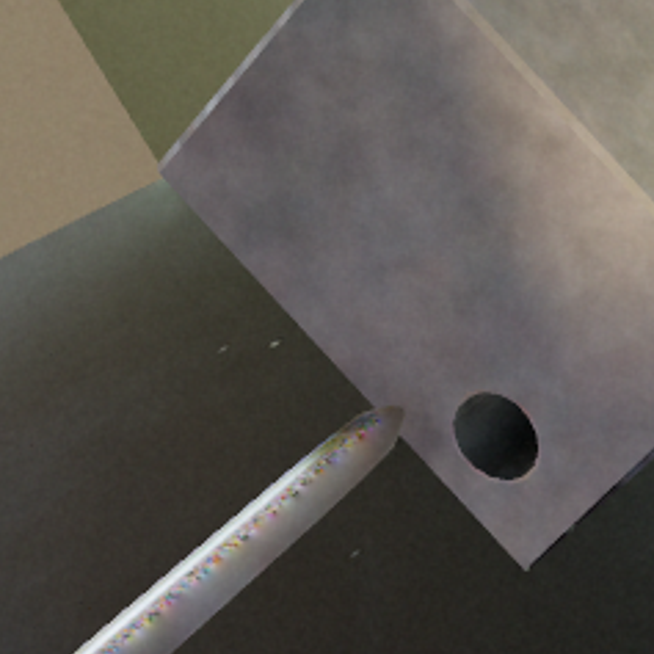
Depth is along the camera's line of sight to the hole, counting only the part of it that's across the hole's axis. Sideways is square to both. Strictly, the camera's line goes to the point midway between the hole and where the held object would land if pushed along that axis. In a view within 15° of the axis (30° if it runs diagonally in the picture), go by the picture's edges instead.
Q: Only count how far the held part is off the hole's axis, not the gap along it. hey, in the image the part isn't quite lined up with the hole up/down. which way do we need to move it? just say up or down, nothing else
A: down

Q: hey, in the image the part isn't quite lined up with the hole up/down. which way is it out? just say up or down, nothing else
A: up

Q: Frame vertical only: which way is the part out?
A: Toward the top

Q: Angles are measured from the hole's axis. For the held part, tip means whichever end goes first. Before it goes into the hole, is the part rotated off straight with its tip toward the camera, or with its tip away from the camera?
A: It's rotated with its tip toward the camera.

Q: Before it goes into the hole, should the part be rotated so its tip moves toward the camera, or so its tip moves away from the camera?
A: It should be rotated so its tip moves away from the camera.

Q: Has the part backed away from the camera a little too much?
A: Yes

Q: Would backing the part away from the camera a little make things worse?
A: Yes

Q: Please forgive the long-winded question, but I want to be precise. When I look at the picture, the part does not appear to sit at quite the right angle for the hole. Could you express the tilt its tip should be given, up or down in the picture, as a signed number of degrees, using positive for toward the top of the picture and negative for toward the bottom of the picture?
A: -2°
